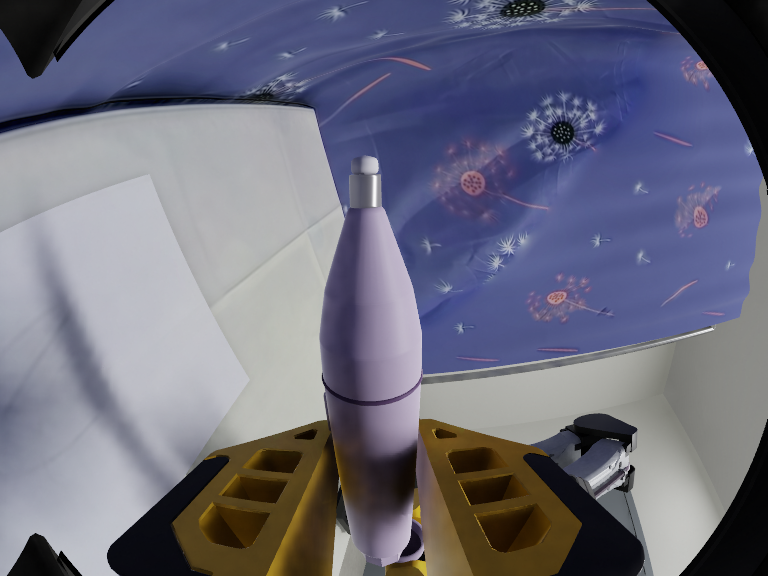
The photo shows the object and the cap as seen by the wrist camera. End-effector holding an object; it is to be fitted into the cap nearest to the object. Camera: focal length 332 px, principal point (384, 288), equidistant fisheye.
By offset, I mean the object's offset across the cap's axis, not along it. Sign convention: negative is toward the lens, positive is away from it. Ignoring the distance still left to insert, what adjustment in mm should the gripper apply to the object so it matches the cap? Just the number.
7.4

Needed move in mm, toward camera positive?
-7.4 mm

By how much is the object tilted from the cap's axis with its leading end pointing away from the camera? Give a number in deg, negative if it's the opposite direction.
-10

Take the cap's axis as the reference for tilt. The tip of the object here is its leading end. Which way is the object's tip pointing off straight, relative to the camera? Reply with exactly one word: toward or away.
toward

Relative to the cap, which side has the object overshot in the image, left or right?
Left

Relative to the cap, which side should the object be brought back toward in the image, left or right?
Right
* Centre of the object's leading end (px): (381, 548)
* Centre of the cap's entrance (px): (401, 537)
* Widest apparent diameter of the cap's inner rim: 44 px
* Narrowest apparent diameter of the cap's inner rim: 38 px
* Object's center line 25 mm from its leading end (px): (380, 520)
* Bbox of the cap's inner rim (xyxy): [379, 518, 423, 556]
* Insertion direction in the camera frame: [0.02, 0.87, 0.50]
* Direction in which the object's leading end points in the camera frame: [0.02, 0.94, 0.35]
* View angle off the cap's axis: 17°
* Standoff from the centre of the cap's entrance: 7.0 mm
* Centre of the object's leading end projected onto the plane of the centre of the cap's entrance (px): (382, 552)
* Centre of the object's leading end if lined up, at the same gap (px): (402, 532)
